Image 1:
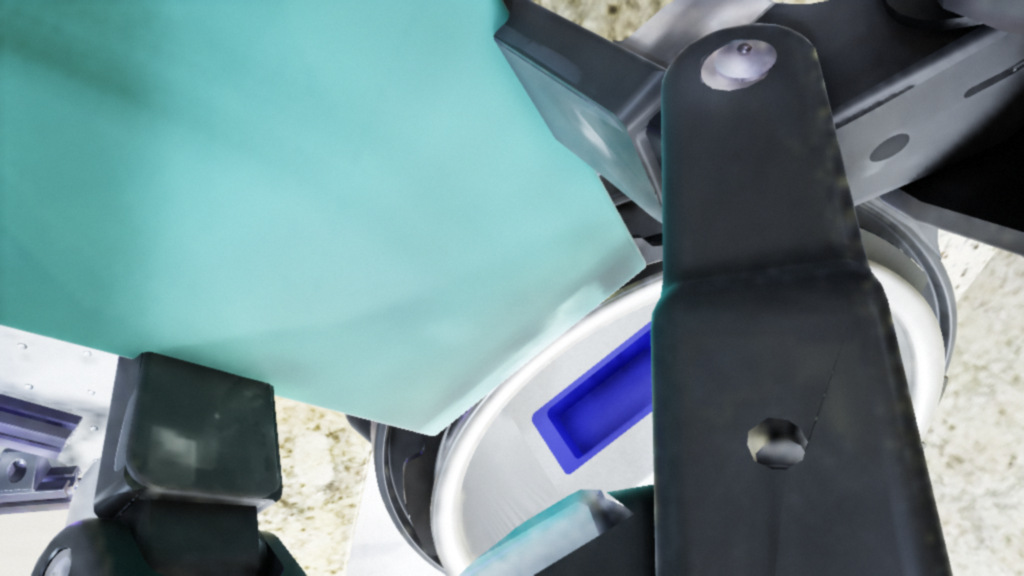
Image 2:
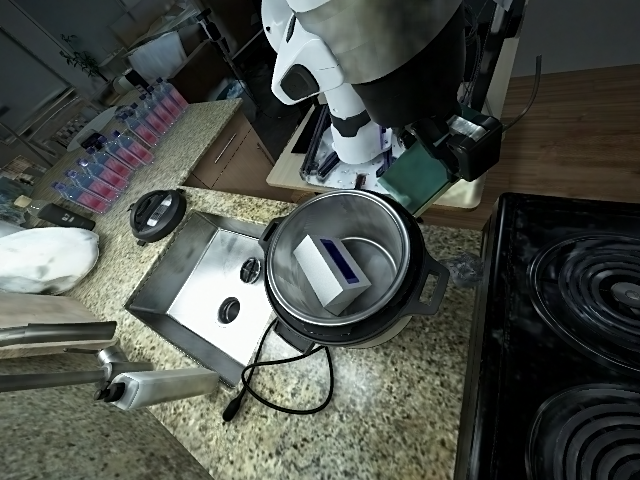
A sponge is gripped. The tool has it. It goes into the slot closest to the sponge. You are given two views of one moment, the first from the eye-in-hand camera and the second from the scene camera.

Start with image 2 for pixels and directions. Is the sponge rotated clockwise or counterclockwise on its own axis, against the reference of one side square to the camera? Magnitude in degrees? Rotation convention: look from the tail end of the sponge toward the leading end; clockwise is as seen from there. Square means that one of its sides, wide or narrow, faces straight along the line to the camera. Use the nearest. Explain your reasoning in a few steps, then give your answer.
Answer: Across its leading end, its midline runs from x=379, y=183 to x=414, y=216
Square to the camera, that would run from x=377, y=181 to x=415, y=217
So it's rolled about 25° clockwise
Final answer: clockwise, 25°
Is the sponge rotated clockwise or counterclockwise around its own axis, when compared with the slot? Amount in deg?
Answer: clockwise, 1°
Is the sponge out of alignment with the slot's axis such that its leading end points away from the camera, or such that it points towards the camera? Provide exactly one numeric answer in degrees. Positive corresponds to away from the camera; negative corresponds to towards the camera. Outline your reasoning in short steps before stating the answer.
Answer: If it were straight, the sponge would be seen about 85° from end-on
It's seen about 89° from end-on
Its tail end leans 89 - 85 = 4° away from the camera, so its leading end points towards the camera
Final answer: -4
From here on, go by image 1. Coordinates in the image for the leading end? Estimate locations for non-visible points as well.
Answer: x=514, y=319
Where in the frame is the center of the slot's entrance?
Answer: x=619, y=389
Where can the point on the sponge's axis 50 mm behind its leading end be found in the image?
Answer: x=403, y=233
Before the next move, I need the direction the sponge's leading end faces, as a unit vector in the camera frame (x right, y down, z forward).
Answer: [0.43, 0.38, 0.82]
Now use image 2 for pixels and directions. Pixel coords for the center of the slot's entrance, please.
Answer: x=339, y=259
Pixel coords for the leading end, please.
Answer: x=396, y=199
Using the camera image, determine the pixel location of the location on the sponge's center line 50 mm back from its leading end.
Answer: x=425, y=170
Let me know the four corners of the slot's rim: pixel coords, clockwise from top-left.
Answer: x=322, y=242, x=332, y=243, x=356, y=278, x=346, y=279
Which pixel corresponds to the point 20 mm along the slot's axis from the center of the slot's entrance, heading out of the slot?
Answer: x=347, y=252
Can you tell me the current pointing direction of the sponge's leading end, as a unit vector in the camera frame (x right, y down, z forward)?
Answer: [-0.63, 0.68, 0.37]
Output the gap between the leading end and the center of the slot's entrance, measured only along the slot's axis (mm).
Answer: 126.6 mm
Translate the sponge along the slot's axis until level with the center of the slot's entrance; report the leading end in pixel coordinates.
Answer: x=337, y=257
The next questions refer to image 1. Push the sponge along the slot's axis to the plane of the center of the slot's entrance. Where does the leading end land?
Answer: x=612, y=396
